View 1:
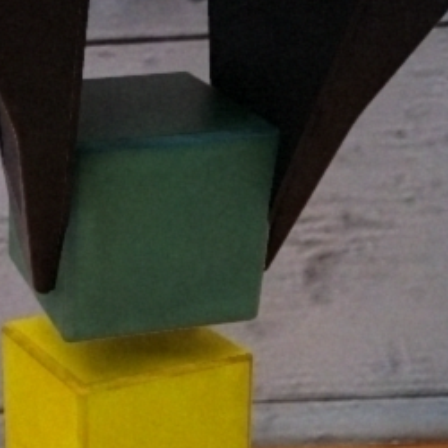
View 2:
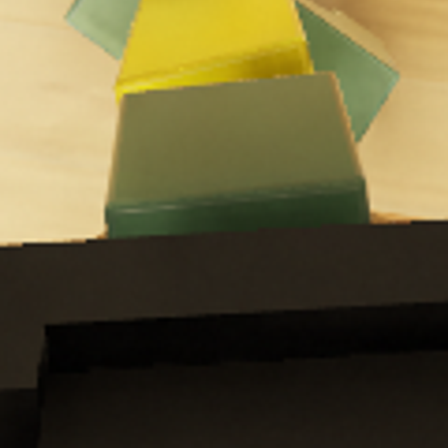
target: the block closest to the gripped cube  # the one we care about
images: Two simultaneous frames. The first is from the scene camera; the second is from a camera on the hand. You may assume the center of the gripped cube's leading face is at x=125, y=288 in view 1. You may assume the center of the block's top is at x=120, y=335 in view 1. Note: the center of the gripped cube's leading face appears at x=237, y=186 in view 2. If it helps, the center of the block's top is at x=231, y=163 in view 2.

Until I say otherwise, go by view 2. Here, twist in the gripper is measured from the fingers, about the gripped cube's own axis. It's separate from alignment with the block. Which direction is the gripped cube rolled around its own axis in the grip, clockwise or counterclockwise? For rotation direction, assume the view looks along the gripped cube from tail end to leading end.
counterclockwise

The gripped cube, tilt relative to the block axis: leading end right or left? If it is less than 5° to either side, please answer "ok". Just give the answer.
ok

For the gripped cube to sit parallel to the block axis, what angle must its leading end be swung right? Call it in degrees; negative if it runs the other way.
1

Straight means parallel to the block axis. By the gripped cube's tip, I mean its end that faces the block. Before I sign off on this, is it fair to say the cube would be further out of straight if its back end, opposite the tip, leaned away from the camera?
Yes

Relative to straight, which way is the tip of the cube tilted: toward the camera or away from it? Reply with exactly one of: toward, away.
toward

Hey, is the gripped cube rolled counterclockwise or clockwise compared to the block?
clockwise

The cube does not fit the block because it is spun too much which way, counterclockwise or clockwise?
clockwise
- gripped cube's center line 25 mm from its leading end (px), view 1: x=135, y=131
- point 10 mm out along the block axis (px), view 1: x=120, y=273
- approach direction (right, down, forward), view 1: [0.05, 0.96, 0.28]
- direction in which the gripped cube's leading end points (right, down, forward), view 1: [0.01, 0.91, 0.41]
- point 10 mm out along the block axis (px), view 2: x=232, y=190
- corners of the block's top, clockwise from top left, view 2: x=111, y=83, x=304, y=36, x=354, y=244, x=156, y=294
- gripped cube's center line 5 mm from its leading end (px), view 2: x=239, y=206
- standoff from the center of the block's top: 8 mm
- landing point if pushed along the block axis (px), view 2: x=236, y=165
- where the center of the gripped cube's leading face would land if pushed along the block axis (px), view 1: x=125, y=335
